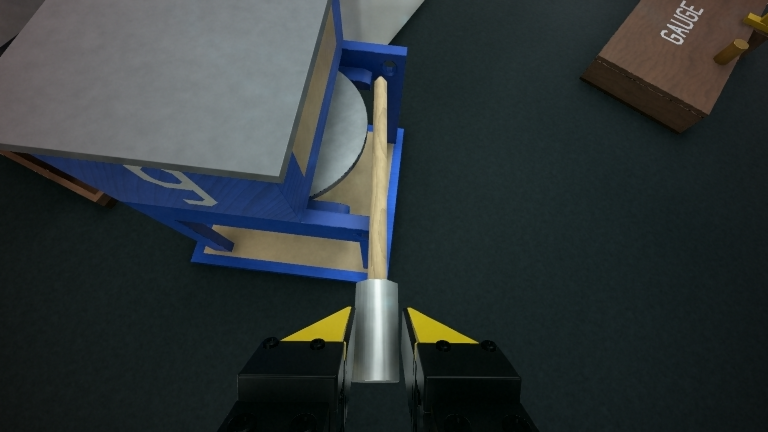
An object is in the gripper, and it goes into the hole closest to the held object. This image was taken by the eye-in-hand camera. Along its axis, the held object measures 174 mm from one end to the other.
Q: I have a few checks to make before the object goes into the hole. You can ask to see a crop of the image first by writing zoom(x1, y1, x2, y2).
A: zoom(340, 30, 440, 130)
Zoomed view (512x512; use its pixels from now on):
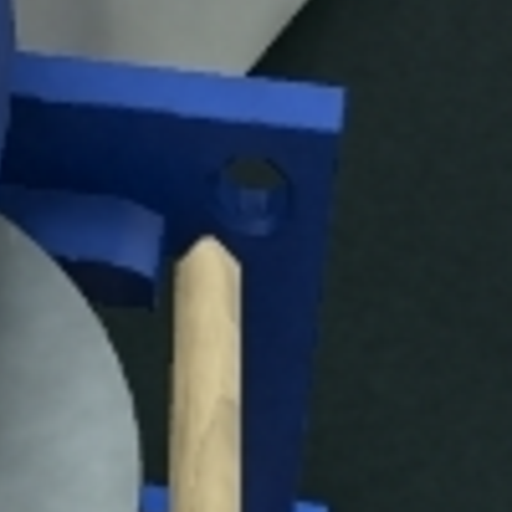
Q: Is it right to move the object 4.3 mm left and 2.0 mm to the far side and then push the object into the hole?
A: No. That move goes the wrong way. Swing the object's rear end 5° left and 11° to the far side, pivoting on its leading end. Move the object 4.3 mm right and 2.0 mm to the far side. Then slide it straight in.
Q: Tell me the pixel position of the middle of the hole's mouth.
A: (250, 196)
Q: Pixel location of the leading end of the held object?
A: (209, 249)
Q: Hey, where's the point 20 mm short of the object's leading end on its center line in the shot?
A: (207, 352)
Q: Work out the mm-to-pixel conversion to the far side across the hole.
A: 6.1
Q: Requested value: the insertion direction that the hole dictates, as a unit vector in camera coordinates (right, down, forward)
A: [0.11, -0.93, 0.35]
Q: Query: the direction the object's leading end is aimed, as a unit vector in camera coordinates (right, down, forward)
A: [0.01, -0.86, 0.51]
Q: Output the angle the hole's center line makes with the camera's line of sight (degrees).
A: 43
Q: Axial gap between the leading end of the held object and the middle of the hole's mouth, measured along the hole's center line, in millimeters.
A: 12.2 mm
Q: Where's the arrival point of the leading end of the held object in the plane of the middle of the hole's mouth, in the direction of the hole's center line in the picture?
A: (220, 177)
